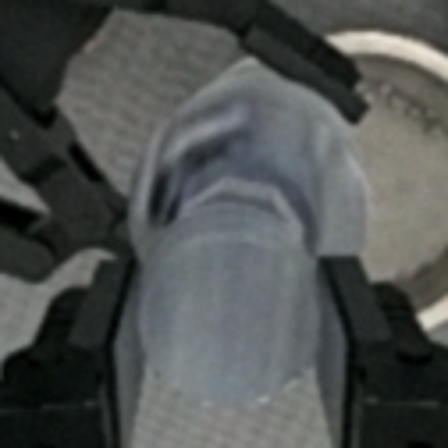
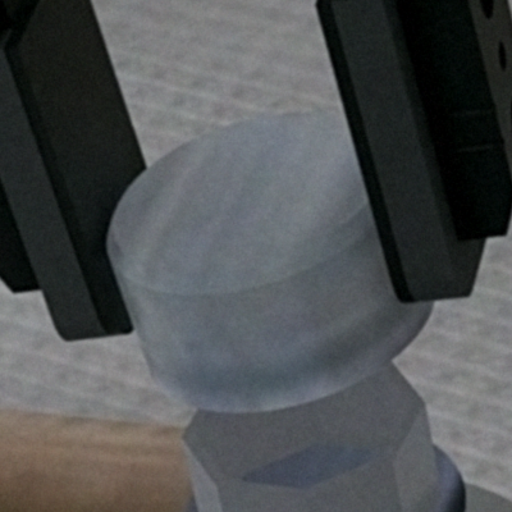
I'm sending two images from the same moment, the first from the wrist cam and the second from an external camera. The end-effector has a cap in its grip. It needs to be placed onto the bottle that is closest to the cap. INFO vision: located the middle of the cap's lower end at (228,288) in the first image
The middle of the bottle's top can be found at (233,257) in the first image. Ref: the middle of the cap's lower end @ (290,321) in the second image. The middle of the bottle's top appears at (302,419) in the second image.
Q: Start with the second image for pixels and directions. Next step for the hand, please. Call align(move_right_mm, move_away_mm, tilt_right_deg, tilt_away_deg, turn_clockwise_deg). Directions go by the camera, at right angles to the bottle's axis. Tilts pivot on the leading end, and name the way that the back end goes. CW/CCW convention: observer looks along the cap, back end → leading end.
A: align(-0.7, -2.5, 5, -5, 0)
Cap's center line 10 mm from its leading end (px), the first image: (229,310)
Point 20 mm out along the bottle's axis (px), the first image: (222,290)
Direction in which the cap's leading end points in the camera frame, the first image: [0.02, -0.36, 0.93]
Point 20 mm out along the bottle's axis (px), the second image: (272,270)
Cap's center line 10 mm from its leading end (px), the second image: (265,244)
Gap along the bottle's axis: 11 mm
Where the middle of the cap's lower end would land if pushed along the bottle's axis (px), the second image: (306,403)
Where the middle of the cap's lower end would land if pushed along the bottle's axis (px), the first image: (234,270)
